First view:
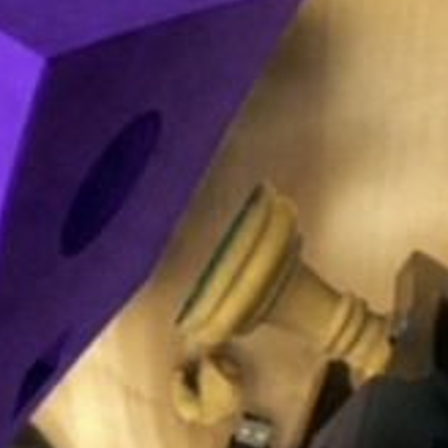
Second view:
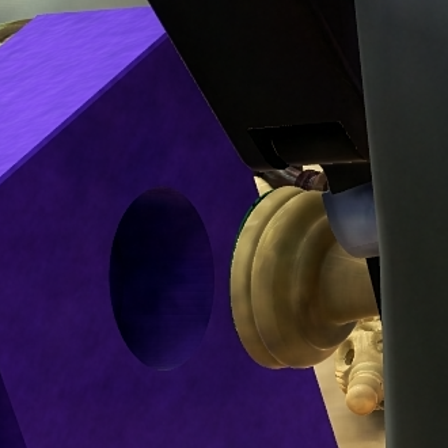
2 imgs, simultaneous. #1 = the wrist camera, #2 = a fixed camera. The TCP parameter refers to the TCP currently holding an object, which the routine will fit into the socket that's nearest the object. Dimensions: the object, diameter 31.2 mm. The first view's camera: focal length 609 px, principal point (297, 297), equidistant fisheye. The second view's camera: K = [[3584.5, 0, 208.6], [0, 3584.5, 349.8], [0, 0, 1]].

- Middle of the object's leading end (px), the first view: (216, 253)
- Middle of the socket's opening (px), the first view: (112, 184)
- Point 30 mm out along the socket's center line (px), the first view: (247, 273)
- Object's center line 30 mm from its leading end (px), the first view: (355, 335)
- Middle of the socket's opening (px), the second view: (162, 278)
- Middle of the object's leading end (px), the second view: (275, 276)
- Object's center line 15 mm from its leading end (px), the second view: (351, 282)
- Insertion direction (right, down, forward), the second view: [-0.83, 0.01, 0.56]
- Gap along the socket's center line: 23 mm
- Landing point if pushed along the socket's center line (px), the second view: (163, 279)
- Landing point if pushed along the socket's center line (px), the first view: (112, 184)
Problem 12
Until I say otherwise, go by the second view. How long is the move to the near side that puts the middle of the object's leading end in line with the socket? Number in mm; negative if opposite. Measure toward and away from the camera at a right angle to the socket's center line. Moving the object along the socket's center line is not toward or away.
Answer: 0
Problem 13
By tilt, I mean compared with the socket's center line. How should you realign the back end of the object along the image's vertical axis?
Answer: Tilt it up
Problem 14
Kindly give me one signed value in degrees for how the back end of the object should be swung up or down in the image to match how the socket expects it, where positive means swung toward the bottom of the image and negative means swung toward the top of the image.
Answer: -5.1°
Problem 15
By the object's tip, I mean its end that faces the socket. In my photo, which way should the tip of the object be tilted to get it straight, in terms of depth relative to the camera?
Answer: Away from the camera
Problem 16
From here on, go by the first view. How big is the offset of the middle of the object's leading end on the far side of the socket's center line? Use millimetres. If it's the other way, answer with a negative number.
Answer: 0
